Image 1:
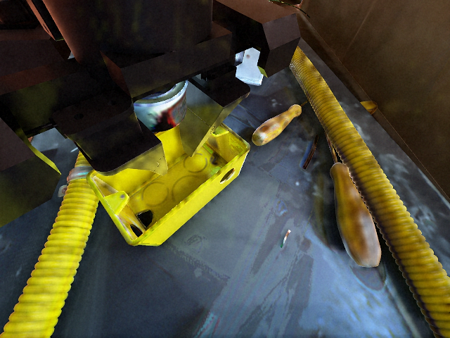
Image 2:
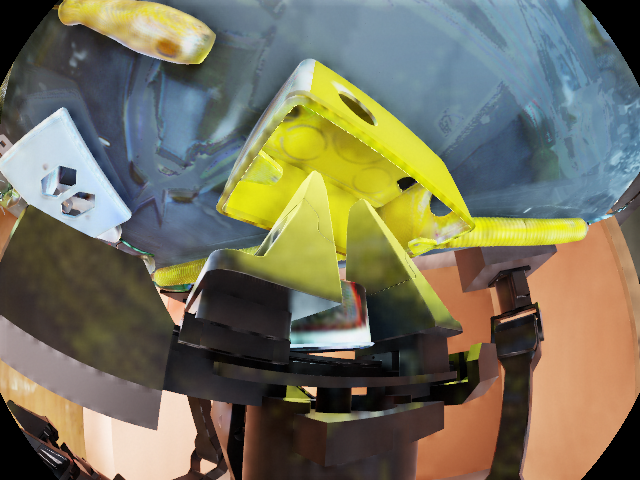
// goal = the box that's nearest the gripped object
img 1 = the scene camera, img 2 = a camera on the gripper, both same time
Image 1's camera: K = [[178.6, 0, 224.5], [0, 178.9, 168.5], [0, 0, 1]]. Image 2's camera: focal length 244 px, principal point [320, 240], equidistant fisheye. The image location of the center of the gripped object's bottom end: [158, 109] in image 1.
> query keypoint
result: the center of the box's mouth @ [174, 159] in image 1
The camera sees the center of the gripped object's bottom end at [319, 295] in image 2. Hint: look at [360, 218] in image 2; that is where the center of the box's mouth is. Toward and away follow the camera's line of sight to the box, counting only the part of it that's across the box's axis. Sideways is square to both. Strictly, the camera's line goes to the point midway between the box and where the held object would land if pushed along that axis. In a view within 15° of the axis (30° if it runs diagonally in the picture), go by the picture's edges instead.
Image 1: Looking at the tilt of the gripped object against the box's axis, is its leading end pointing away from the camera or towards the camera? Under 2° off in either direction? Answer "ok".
Away

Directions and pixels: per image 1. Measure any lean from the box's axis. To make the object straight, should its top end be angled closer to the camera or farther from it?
It should be angled farther from the camera.

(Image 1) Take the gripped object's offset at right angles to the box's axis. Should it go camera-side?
Yes.

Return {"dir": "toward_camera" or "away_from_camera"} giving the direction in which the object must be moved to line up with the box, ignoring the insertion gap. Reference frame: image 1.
{"dir": "toward_camera"}
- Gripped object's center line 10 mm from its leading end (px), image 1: [153, 97]
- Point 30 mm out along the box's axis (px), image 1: [163, 133]
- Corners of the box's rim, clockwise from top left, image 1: [88, 175], [200, 107], [249, 145], [133, 241]
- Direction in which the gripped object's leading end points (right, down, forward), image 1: [-0.04, 0.46, 0.89]
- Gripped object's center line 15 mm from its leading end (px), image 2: [320, 331]
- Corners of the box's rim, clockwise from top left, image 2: [293, 99], [472, 228], [385, 267], [221, 210]
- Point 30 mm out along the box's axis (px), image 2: [366, 284]
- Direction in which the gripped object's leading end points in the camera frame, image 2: [-0.05, -0.87, 0.49]
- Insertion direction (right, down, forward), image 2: [0.01, -0.88, 0.48]
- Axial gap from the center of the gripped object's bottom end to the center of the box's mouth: 31.8 mm
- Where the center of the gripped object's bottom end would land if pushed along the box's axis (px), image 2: [319, 229]
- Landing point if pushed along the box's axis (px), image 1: [169, 140]

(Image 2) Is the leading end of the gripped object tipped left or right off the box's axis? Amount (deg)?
3° left

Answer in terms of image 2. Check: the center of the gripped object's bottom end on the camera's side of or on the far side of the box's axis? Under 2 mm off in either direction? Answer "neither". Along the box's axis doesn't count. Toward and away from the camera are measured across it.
Far side

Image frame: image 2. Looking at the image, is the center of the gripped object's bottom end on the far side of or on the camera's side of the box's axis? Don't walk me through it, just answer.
Far side
